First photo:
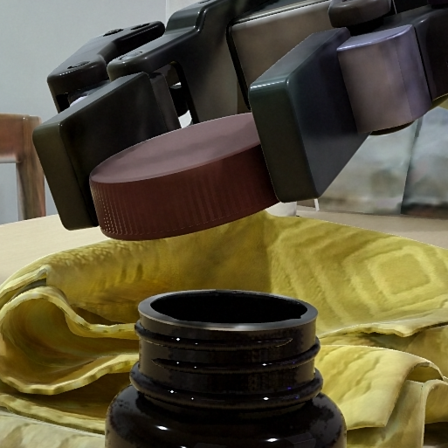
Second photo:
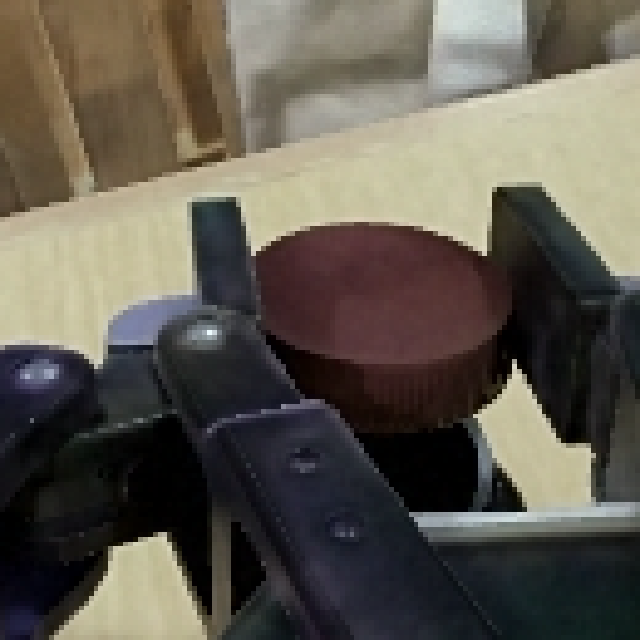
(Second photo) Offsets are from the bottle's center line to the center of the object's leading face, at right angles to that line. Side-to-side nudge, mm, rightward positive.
-2 mm
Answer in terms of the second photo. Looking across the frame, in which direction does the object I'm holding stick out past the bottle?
To the right.
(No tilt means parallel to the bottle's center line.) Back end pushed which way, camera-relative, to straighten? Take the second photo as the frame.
Toward the camera.
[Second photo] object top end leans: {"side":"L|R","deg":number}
{"side":"R","deg":10.2}
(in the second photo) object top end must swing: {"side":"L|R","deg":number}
{"side":"L","deg":10.2}
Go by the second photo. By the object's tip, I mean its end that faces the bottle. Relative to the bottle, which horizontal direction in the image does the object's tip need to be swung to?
Right
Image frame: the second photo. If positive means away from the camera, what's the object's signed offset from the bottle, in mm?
+6 mm
